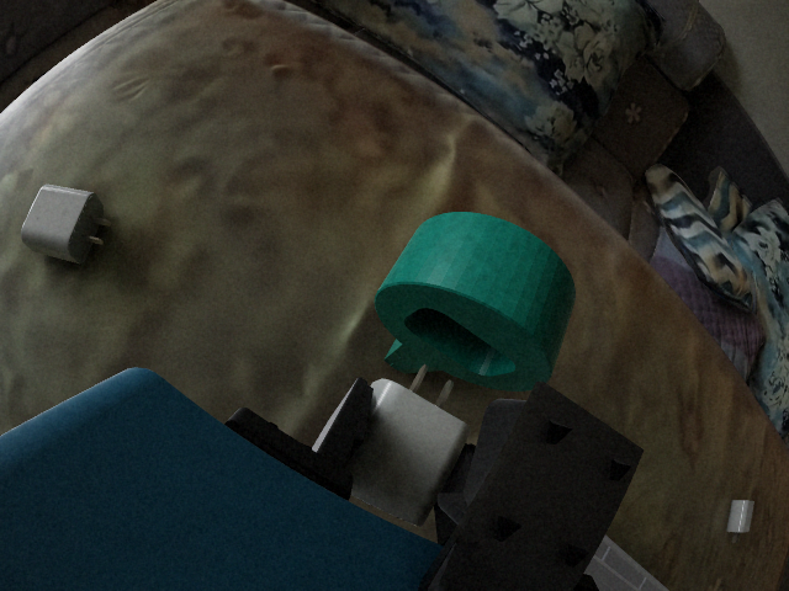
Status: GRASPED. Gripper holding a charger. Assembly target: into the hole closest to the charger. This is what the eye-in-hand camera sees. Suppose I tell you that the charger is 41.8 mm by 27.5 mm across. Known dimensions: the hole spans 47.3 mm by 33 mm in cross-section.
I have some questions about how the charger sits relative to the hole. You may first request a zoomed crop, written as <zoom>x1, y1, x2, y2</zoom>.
<zoom>280, 210, 610, 540</zoom>
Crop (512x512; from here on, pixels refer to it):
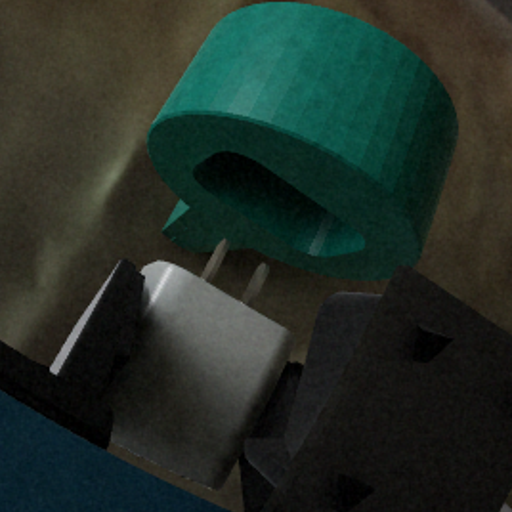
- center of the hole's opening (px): x=276, y=209
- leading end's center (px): x=246, y=251
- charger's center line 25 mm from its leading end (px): x=203, y=335
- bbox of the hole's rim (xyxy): [192, 152, 364, 256]
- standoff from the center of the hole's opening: 0.0127 m
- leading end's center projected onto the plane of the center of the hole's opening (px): x=266, y=212
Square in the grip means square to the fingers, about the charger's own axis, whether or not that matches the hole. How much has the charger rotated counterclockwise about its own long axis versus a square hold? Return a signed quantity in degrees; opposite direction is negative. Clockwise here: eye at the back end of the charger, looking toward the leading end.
-1
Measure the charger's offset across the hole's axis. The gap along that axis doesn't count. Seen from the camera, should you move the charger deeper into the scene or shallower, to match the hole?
Shallower
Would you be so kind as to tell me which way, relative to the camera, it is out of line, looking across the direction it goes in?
Away from the camera
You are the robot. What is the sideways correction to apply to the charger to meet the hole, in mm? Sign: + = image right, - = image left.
+2.3 mm
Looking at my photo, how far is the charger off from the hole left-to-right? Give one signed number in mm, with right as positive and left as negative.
-2.3 mm
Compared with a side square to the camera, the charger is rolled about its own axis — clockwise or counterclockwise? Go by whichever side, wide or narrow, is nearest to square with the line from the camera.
clockwise
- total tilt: 0 deg
